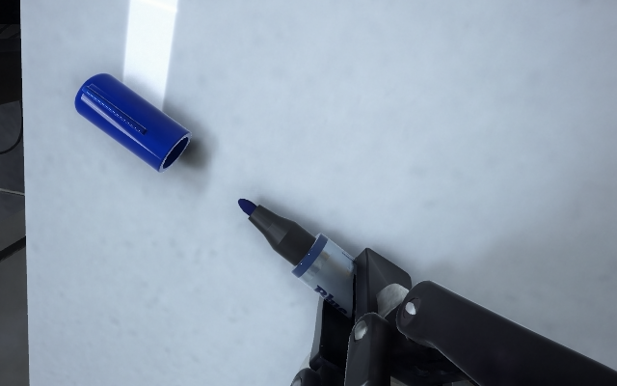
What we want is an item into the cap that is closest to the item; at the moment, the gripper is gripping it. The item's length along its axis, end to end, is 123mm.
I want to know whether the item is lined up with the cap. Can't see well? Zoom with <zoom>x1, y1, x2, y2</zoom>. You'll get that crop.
<zoom>160, 100, 330, 270</zoom>
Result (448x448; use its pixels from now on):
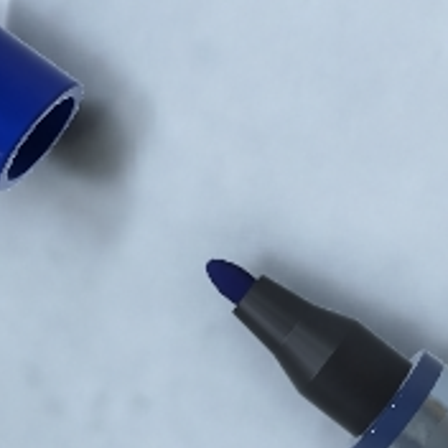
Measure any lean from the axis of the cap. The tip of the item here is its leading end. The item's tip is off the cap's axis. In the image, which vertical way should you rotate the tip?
Down
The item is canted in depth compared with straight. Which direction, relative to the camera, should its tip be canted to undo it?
Toward the camera
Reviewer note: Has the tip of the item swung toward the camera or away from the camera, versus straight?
The tip has swung 4° away from the camera.
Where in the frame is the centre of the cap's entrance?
(41, 138)
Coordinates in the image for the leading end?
(207, 261)
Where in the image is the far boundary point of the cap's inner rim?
(50, 145)
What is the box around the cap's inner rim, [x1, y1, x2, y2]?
[7, 96, 74, 179]
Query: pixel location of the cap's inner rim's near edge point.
(31, 131)
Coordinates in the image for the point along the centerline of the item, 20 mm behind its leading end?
(321, 351)
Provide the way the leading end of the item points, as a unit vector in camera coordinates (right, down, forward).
[-0.78, -0.62, -0.03]
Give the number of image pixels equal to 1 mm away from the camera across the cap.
1.7
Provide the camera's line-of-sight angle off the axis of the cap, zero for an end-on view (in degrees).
77
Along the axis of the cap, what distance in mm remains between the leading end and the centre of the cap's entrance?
26.8 mm
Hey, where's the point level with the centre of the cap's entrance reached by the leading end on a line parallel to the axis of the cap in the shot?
(45, 143)
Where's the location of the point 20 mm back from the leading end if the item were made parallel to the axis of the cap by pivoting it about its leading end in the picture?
(324, 347)
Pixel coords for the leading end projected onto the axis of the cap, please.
(207, 259)
